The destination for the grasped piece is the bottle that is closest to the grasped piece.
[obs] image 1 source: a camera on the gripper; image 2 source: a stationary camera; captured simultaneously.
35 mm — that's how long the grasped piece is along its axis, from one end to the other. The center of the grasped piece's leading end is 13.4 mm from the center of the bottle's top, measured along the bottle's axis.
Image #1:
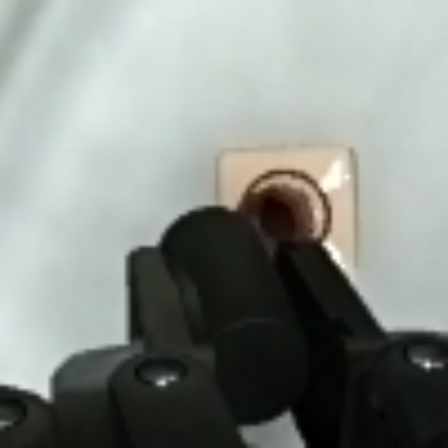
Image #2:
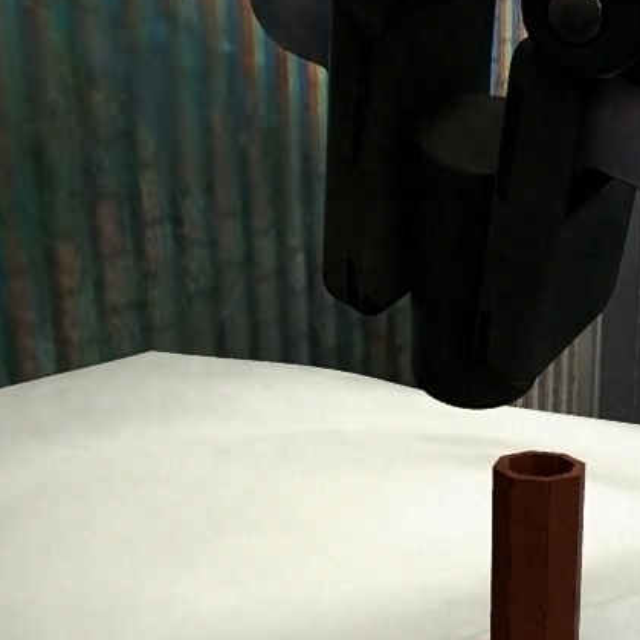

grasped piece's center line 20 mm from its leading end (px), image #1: (232, 319)
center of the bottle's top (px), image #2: (539, 465)
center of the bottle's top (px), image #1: (268, 224)
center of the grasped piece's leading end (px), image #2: (474, 365)
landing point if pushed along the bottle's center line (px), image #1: (220, 248)
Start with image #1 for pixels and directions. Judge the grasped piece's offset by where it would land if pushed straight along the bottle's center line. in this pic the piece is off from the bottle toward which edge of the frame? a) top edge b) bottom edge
b
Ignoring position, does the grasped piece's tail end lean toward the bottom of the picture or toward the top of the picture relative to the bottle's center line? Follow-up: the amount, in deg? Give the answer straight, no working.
23° down
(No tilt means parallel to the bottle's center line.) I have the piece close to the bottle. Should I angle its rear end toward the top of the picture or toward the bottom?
Top
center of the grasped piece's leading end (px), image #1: (209, 254)
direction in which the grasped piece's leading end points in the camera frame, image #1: [0.01, -0.39, 0.92]
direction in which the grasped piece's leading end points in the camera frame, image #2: [-0.10, 0.70, 0.71]
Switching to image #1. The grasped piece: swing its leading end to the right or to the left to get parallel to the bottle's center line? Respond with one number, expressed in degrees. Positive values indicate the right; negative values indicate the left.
17
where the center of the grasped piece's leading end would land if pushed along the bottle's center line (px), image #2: (473, 462)
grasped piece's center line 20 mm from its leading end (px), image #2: (482, 241)
